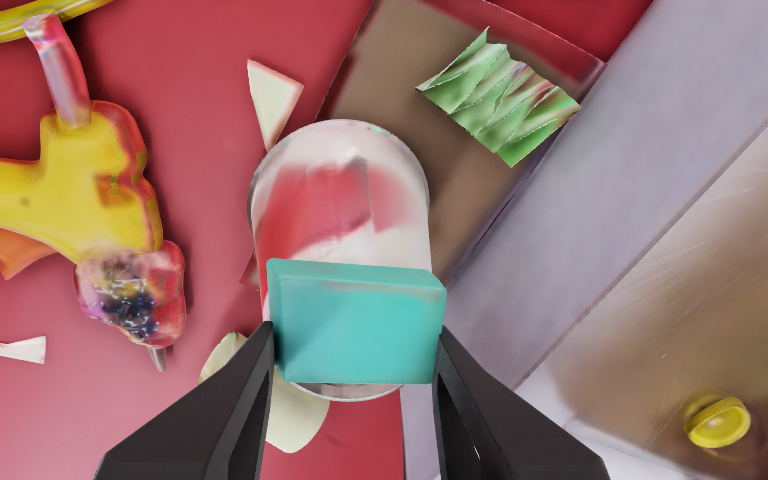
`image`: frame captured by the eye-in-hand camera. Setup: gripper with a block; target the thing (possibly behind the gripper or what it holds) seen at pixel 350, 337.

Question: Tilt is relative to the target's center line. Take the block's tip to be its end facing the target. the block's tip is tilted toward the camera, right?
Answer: yes
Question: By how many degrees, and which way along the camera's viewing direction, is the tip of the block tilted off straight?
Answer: 3° toward the camera
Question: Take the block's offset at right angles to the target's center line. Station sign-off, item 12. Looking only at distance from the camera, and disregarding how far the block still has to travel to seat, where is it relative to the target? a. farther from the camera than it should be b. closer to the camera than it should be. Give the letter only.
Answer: b
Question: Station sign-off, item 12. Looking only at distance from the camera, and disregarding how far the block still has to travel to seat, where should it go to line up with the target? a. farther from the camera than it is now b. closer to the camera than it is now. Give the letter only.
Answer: a
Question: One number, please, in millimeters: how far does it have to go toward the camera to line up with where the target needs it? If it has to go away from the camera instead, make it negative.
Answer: -11.7 mm
